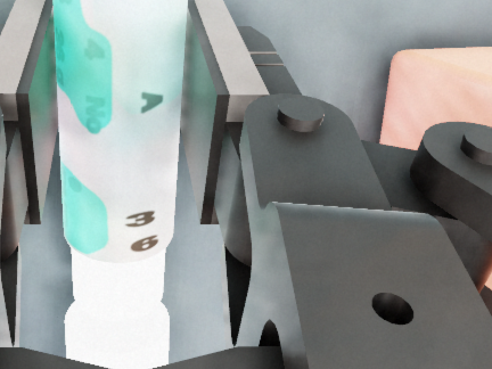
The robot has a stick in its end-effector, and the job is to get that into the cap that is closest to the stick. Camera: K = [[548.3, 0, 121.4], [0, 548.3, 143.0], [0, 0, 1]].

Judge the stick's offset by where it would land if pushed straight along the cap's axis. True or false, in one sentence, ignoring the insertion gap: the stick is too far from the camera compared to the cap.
True, it is too far from the camera.

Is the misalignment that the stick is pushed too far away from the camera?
Yes

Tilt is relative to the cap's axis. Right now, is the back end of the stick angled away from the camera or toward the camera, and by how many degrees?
Toward the camera, 7 degrees

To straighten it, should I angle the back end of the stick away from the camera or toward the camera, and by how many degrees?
Away from the camera, 7 degrees

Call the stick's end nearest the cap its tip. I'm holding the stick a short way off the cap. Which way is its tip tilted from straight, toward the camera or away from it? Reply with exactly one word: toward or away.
away
